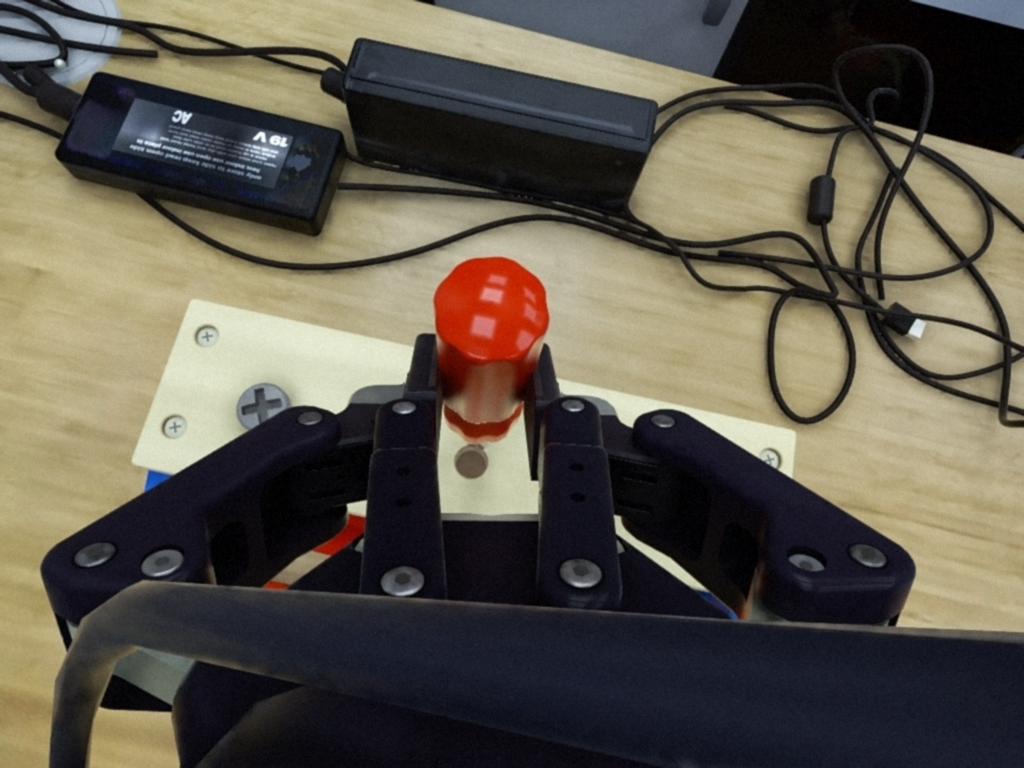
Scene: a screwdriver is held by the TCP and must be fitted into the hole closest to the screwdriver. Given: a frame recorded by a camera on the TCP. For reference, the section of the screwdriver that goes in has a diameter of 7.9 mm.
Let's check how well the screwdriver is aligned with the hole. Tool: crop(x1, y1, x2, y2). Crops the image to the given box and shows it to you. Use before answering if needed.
crop(420, 390, 540, 510)
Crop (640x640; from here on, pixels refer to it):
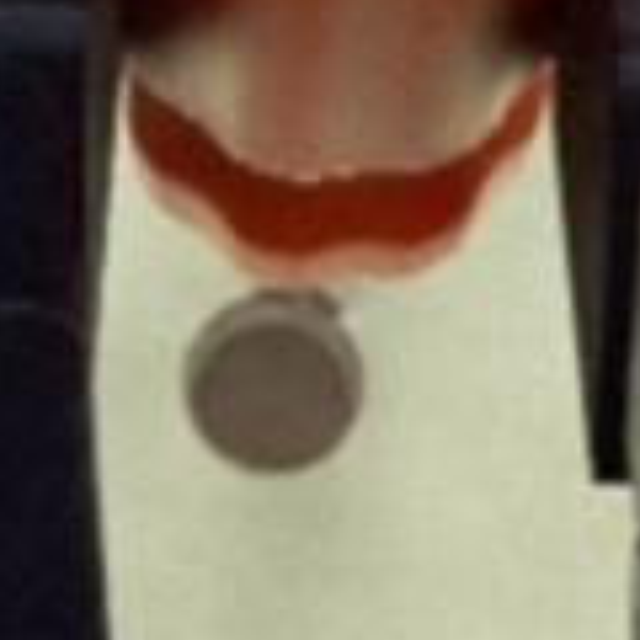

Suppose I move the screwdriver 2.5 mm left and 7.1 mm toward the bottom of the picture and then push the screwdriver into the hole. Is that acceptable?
Yes. It's already straight, so go ahead.
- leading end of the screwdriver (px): (309, 280)
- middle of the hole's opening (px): (272, 383)
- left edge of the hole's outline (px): (187, 382)
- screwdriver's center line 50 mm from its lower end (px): (328, 96)

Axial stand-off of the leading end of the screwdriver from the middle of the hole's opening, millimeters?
Can't tell exactly when looking along the axis: probably 0 to 20 mm. A side view would help.
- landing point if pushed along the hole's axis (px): (308, 286)
